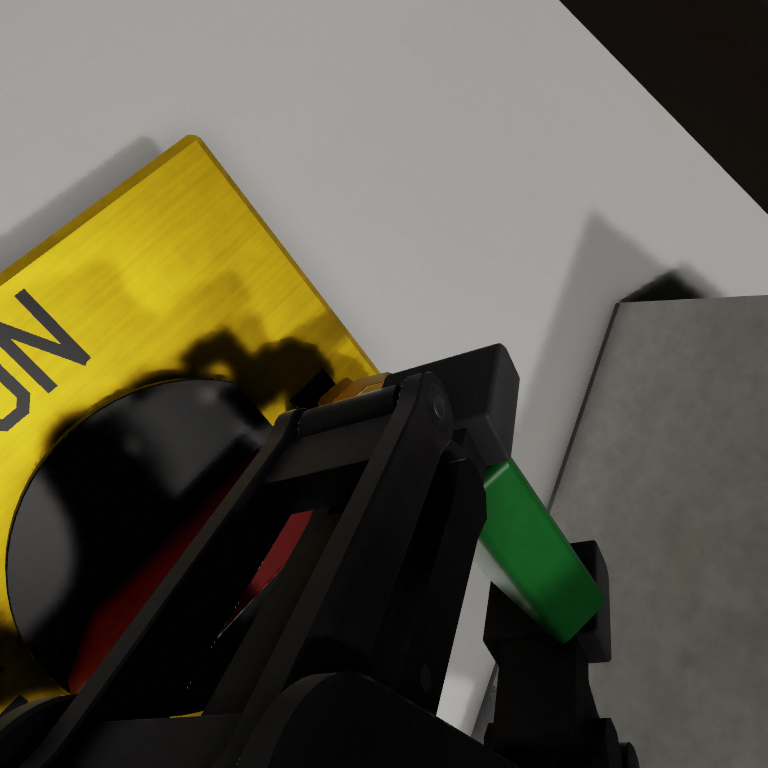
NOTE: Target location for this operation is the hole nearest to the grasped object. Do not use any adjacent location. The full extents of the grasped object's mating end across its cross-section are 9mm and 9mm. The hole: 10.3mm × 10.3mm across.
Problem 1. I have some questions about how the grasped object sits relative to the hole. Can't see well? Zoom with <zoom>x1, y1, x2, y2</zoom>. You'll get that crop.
<zoom>250, 320, 370, 440</zoom>
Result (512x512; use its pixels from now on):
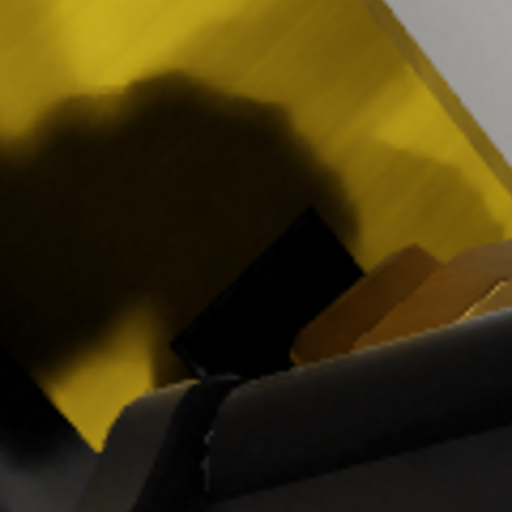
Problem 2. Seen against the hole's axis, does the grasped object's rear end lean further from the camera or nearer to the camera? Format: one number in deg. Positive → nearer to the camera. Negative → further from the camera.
2
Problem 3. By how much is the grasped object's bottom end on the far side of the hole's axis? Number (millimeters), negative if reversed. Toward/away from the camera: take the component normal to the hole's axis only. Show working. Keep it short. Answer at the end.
Leading end at (378, 340), hole at (302, 349)
Gap along the axis ≈ 11.8 mm
Pushed straight in, it lands at (287, 324)
Its miss has a component of 18.9 px nearer to the camera
Scale that way ≈ 15.75 px/mm
Offset = 18.9 / 15.75 = 1.2 mm
Answer: -1.2
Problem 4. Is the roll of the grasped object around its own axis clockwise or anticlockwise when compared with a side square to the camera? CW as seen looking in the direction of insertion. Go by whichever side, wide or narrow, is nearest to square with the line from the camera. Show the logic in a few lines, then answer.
Across its leading end, its midline runs from (322, 389) to (433, 291)
Square to the camera, that would run from (332, 398) to (424, 282)
So it's rolled about 11° clockwise
Answer: Clockwise
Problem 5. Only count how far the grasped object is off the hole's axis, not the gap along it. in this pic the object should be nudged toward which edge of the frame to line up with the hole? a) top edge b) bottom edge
b
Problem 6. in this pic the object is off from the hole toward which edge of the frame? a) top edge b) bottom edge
a
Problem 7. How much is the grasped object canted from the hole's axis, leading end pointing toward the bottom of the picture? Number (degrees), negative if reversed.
-13
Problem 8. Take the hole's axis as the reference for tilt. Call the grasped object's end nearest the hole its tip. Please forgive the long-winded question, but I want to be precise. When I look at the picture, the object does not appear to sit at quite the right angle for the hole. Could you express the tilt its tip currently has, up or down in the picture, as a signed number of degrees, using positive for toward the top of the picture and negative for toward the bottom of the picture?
+13°
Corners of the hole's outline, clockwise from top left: (180, 345), (310, 218), (418, 352), (294, 478)
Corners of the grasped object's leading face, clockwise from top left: (280, 337), (392, 239), (473, 342), (364, 439)
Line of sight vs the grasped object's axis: 27 degrees
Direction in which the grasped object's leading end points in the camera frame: [-0.42, -0.27, 0.87]
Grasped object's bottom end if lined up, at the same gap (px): (393, 366)
